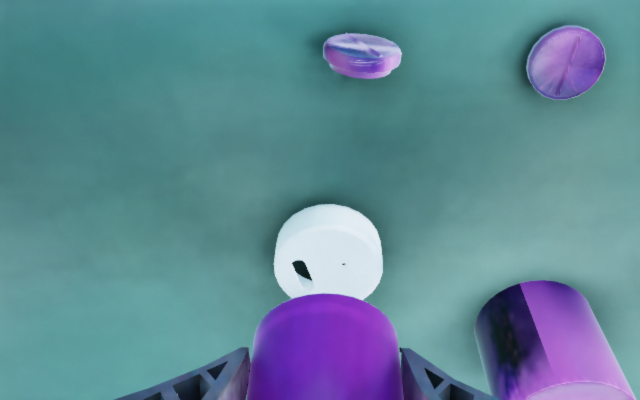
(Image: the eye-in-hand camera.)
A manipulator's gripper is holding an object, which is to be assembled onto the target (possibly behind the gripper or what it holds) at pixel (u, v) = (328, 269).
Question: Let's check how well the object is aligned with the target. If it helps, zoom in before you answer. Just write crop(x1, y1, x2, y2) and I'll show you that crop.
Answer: crop(200, 90, 510, 400)
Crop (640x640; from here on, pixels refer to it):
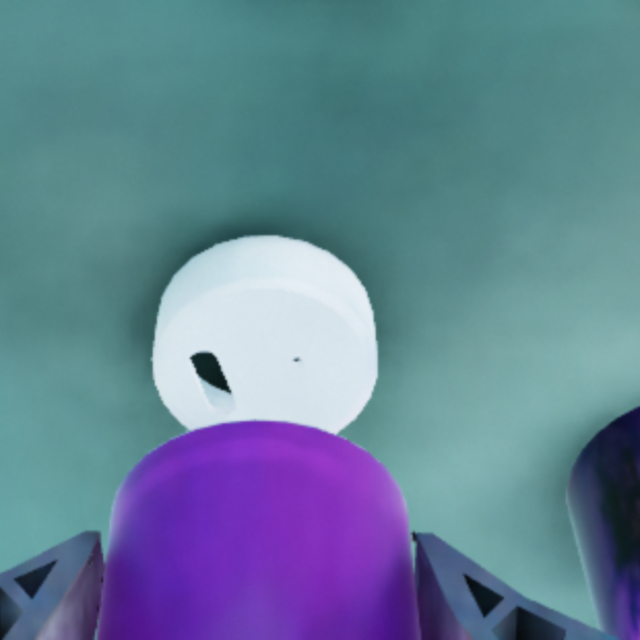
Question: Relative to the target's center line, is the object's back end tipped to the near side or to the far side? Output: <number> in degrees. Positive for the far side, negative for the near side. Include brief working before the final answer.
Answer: If it were straight, the object would be seen about 45° from end-on
It's seen about 50° from end-on
Its back end leans 50 - 45 = 5° to the far side, so its leading end points to the near side
So: 5
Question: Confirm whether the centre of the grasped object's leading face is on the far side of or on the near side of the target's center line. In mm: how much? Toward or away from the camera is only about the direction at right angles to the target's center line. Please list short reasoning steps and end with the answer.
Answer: Leading end at (259, 522), target at (265, 371)
Gap along the axis ≈ 17.1 mm
Pushed straight on, it lands at (260, 402)
Its miss has a component of 31.6 px to the far side
Scale that way ≈ 7.64 px/mm
Offset = 31.6 / 7.64 = 4.1 mm
So: far side, 4.1 mm
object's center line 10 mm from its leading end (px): (259, 612)
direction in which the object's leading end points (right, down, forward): [0.01, -0.61, 0.79]
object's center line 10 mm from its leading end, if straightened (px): (258, 605)
